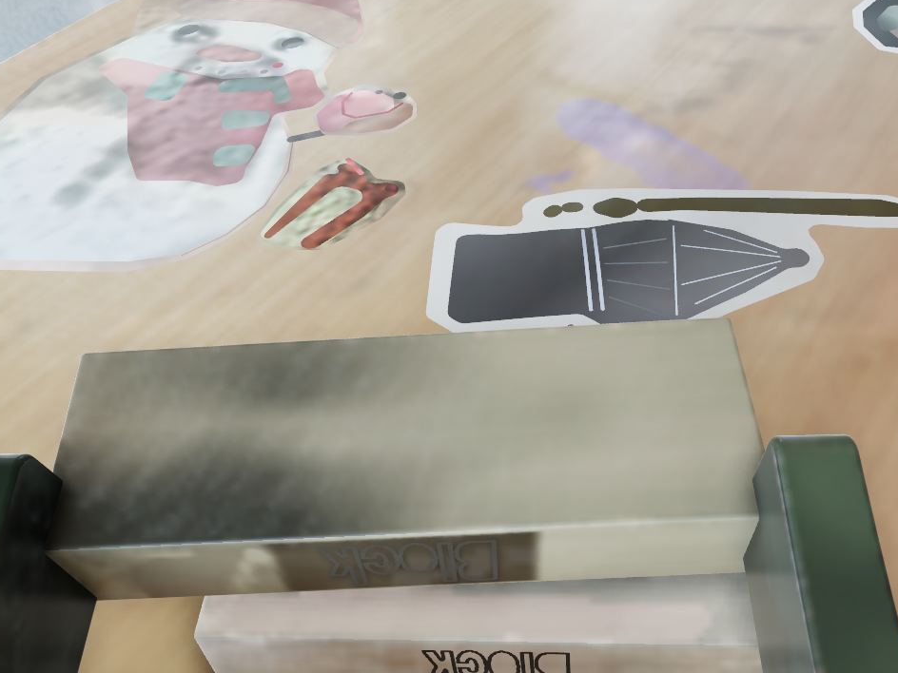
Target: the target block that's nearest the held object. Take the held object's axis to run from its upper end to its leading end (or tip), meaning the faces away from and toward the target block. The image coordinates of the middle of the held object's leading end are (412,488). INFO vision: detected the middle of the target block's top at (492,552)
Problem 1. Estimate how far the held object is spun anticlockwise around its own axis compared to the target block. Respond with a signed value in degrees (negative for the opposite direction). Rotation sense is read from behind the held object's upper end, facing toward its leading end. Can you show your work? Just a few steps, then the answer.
Across its leading end, its midline runs from (104,503) to (730,472)
Matched to the target block, that would run from (109,480) to (735,495)
So it's rolled about 5° anticlockwise
Answer: 5

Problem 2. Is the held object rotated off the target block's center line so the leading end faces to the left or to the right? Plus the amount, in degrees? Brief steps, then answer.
Leading end at (412,488)
10 mm back along its center line: (404,447)
If it were straight, that would be at (401,435)
The difference has a component of 1.6 px to the right
At about 9.01 px/mm, that's 1.6 / 9.01 = 0.2 mm
Its upper end leans asin(0.2 / 10) = 1° that way, so its leading end points to the left
Answer: left, 1 deg

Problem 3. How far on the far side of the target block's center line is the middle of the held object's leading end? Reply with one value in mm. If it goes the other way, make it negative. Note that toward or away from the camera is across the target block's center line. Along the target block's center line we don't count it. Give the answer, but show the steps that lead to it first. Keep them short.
Leading end at (412,488), target block at (492,552)
Gap along the axis ≈ 15.1 mm
Pushed straight on, it lands at (427,556)
Its miss has a component of 7.7 px further from the camera
Scale that way ≈ 6.75 px/mm
Offset = 7.7 / 6.75 = 1.1 mm
Answer: 1.1

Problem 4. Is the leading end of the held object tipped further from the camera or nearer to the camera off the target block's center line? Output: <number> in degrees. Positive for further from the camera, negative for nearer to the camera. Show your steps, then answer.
If it were straight, the held object would be seen about 37° from end-on
It's seen about 27° from end-on
Its upper end leans 37 - 27 = 10° nearer to the camera, so its leading end points further from the camera
Answer: 10

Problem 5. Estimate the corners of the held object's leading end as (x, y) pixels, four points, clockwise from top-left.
(122,415), (710,383), (753,573), (83,603)

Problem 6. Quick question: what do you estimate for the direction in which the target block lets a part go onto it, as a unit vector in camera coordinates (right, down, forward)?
[0.11, 0.72, 0.68]

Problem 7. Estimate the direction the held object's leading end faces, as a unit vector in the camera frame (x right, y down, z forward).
[0.07, 0.60, 0.80]
